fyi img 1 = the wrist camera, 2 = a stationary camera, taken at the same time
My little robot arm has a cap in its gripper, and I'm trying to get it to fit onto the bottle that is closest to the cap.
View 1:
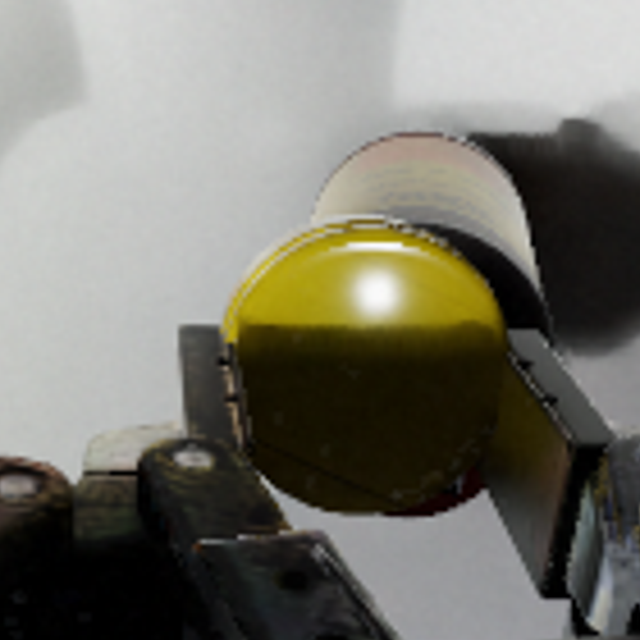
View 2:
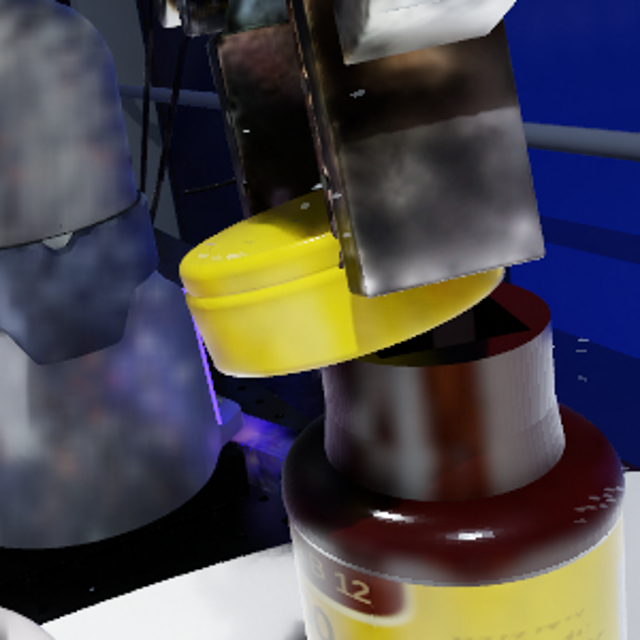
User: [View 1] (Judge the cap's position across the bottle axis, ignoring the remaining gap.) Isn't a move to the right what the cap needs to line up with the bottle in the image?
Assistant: Yes
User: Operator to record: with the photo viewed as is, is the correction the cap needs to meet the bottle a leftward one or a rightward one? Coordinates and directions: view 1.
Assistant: Rightward
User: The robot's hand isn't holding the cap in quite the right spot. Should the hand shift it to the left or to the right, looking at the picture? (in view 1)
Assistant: It should shift it to the right.
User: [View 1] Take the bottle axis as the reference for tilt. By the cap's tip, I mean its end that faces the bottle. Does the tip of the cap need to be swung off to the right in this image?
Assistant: Yes.
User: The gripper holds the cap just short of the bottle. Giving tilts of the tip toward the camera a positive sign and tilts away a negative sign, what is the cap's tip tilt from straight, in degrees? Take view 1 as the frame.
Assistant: -9.8°
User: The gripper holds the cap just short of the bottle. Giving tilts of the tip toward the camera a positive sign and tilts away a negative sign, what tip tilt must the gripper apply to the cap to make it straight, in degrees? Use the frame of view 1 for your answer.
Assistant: +9.8°
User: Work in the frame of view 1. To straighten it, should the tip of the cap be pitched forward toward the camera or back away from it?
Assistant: The tip should be pitched forward toward the camera.
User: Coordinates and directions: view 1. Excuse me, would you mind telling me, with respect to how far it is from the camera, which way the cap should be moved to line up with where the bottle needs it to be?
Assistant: Farther from the camera
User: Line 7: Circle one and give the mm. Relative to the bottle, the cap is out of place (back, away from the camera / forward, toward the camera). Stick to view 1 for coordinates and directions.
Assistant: Forward, toward the camera, 14.3 mm
